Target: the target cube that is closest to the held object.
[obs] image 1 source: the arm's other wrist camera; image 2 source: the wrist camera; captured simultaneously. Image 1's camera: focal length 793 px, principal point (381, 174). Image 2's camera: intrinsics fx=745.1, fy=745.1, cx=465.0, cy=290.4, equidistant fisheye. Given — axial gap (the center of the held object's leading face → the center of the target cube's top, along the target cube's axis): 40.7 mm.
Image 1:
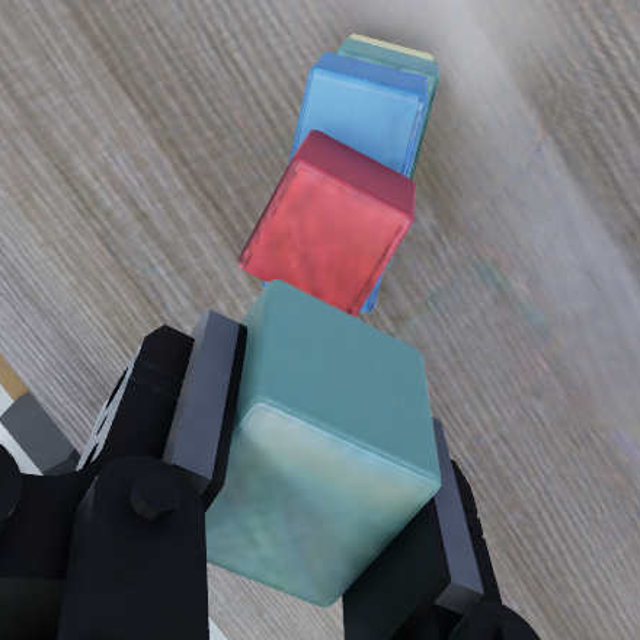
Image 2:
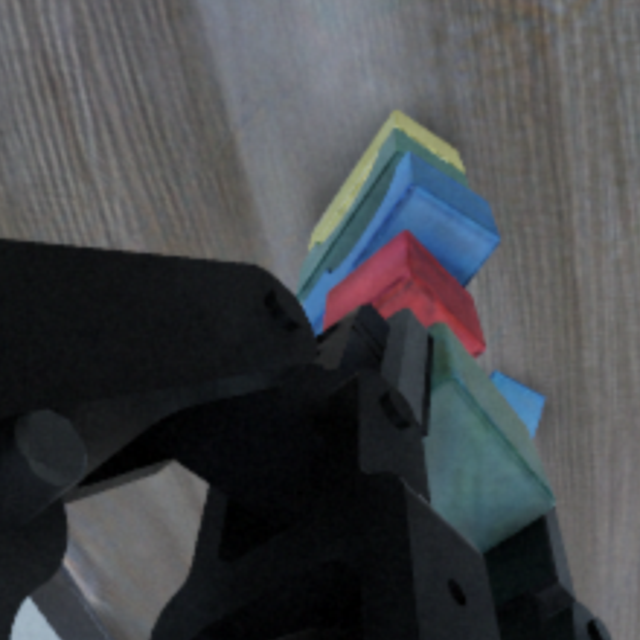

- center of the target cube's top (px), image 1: (323, 243)
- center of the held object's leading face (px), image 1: (304, 375)
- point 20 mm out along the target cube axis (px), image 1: (310, 280)
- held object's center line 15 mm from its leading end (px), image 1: (298, 440)
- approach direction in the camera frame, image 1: [0.06, -0.27, 0.96]
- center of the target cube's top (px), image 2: (404, 349)
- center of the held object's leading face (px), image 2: (421, 420)
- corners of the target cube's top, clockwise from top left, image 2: (319, 347), (411, 272), (488, 351), (399, 418)
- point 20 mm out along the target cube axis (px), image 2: (408, 396)
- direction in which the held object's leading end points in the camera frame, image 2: [-0.10, -0.26, 0.96]
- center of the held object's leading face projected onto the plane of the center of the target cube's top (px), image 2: (410, 318)
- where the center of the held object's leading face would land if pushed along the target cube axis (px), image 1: (331, 280)

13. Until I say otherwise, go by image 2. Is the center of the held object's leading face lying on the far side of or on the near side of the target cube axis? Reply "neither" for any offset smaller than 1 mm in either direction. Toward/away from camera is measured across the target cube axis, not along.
near side

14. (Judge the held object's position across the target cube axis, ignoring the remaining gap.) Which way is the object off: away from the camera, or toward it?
toward

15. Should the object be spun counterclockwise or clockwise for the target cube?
Counterclockwise

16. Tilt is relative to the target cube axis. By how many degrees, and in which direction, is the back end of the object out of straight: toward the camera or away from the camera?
11°, toward the camera

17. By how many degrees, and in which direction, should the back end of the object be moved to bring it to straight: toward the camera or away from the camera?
11°, away from the camera

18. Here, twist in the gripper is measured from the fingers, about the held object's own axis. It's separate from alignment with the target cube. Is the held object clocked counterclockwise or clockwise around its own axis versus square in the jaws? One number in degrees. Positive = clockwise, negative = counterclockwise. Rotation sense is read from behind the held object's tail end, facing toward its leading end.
1
